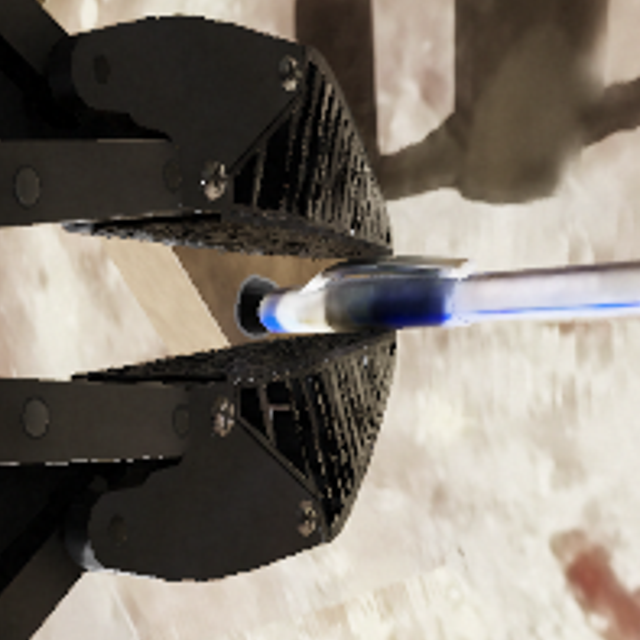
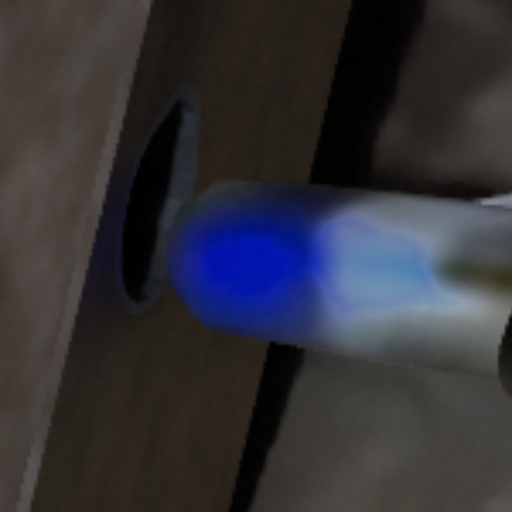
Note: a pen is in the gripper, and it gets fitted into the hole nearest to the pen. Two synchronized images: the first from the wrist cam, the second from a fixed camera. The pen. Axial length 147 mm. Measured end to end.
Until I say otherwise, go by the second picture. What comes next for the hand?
Swing the pen's rear end 5° toward the bottom of the picture and 6° to the far side, pivoting on its leading end. Shift the pen 1.7 mm toward the top of the picture and 1.7 mm to the near side. Then guide it straight in.
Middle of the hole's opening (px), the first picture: (259, 308)
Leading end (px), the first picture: (273, 309)
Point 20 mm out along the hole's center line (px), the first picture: (326, 305)
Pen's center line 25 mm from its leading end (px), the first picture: (345, 305)
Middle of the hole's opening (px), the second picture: (157, 208)
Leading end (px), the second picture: (186, 248)
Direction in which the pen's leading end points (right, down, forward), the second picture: [-0.90, -0.14, 0.40]
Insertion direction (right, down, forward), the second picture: [-0.92, -0.23, 0.31]
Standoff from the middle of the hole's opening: 1.5 mm
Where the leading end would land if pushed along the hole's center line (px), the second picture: (158, 241)
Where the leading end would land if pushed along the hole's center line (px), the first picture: (268, 309)
